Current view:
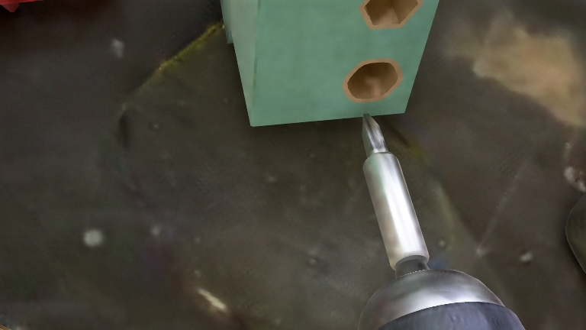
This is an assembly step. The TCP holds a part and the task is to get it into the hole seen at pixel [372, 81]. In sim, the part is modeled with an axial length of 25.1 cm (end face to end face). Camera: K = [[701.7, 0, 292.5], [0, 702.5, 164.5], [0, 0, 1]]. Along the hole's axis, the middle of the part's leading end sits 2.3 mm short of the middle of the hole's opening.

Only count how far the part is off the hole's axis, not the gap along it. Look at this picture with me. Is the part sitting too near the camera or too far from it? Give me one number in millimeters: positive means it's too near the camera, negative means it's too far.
-9.4 mm
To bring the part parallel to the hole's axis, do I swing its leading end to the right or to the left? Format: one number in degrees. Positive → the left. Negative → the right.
1.0
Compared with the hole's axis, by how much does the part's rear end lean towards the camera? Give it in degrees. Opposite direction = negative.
3.7
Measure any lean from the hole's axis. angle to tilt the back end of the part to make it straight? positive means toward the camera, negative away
-3.7°
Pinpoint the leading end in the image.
(365, 114)
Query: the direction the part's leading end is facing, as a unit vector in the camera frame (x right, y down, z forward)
[-0.16, -0.75, 0.64]
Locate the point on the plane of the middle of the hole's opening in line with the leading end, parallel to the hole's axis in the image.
(363, 108)
